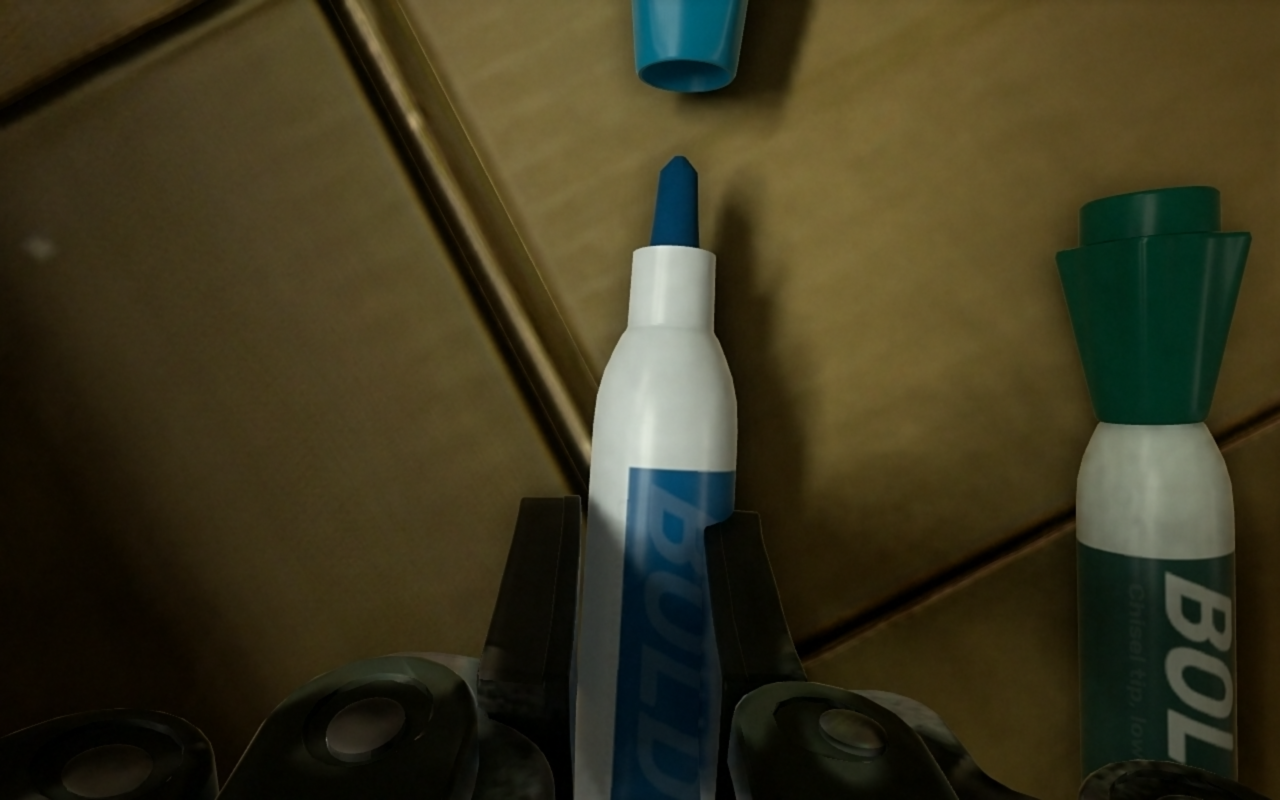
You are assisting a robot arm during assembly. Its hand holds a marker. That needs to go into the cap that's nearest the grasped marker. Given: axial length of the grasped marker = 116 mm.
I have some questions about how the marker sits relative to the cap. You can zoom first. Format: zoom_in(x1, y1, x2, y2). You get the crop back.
zoom_in(490, 0, 980, 490)
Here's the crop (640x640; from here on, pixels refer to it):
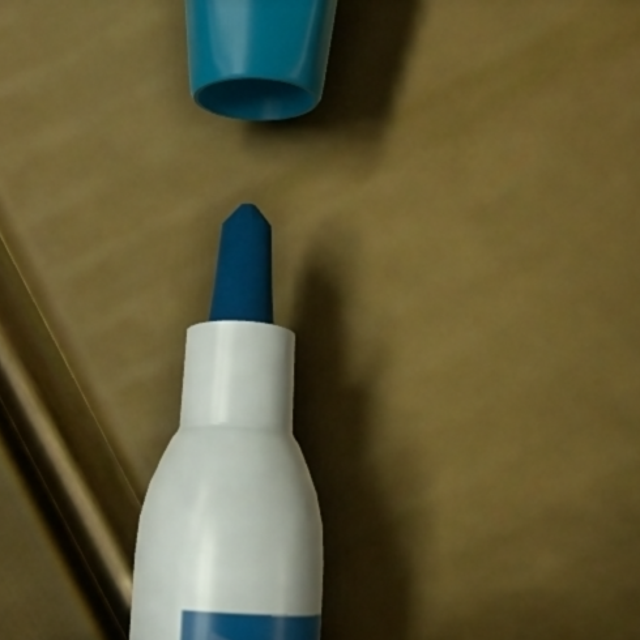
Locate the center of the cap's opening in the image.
(255, 100)
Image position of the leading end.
(247, 206)
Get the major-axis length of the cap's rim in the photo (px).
115 px
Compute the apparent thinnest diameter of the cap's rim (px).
40 px
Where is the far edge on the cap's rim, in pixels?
(254, 119)
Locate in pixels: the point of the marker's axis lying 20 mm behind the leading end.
(236, 419)
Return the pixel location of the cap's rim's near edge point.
(256, 78)
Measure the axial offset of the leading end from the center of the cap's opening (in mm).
10.4 mm
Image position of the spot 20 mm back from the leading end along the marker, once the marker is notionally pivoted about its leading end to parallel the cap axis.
(236, 421)
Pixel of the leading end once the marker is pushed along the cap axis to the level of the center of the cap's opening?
(253, 91)
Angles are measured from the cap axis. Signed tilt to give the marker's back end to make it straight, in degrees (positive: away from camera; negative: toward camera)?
+6°
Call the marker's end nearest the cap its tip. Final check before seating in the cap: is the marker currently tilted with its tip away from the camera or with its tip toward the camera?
It is tilted with its tip 6° away from the camera.
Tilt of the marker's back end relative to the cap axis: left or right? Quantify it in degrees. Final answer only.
0°
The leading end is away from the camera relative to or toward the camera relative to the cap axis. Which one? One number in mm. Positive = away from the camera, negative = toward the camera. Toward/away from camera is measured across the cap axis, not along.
-2.3
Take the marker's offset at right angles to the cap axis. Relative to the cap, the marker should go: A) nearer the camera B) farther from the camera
B
